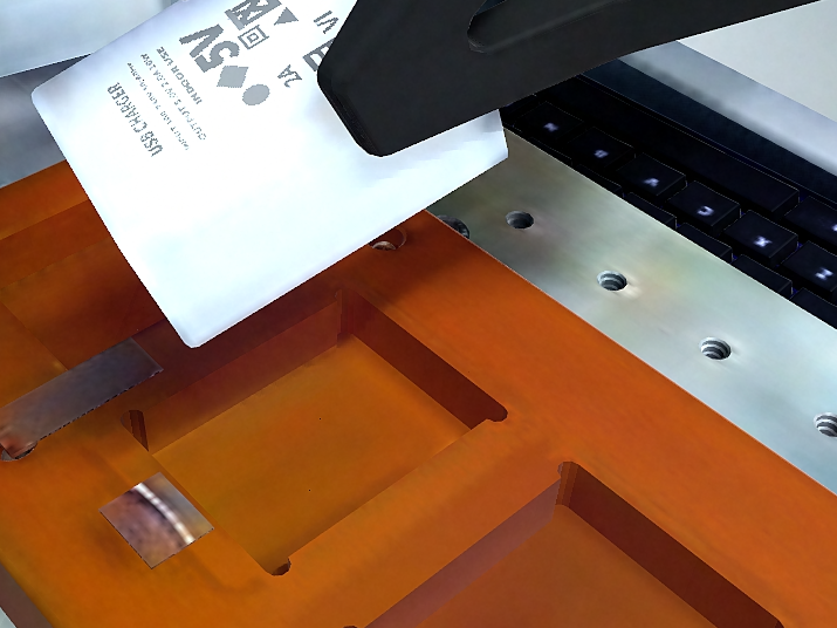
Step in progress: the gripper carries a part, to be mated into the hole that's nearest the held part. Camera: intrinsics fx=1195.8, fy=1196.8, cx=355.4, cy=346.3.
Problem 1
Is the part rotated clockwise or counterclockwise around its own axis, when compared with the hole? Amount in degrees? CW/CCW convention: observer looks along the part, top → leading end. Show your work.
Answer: Across its leading end, its midline runs from [144, 274] to [440, 94]
Matched to the hole, that would run from [164, 297] to [416, 75]
So it's rolled about 13° clockwise
=> clockwise, 13°
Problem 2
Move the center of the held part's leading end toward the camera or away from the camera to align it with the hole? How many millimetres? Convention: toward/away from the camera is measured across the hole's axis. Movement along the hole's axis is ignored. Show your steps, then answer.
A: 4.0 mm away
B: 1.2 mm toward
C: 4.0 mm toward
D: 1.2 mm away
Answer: Leading end at [294, 183], hole at [315, 416]
Gap along the axis ≈ 41.1 mm
Pushed straight in, it lands at [297, 397]
Its miss has a component of 19.3 px away from the camera
Scale that way ≈ 4.81 px/mm
Offset = 19.3 / 4.81 = 4.0 mm
=> C
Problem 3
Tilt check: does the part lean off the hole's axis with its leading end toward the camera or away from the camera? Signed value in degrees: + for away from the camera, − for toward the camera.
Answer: 12
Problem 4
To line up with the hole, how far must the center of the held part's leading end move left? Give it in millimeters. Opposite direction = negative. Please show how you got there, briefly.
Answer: Leading end at [294, 183], hole at [315, 416]
Gap along the axis ≈ 41.1 mm
Pushed straight in, it lands at [297, 397]
Its miss has a component of 17.8 px left
Scale that way ≈ 6.5 px/mm
Offset = 17.8 / 6.5 = 2.7 mm
=> -2.7
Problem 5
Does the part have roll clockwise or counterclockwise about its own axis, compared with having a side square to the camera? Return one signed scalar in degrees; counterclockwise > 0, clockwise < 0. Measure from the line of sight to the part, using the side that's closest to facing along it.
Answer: 10
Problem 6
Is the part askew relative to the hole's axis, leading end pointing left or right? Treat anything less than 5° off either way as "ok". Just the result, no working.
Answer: right
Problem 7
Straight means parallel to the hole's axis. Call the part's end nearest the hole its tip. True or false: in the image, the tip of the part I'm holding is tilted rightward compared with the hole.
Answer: True
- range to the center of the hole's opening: 18.3 cm
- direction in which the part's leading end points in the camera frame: [0.24, 0.53, 0.81]
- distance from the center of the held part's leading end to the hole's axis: 4.9 mm
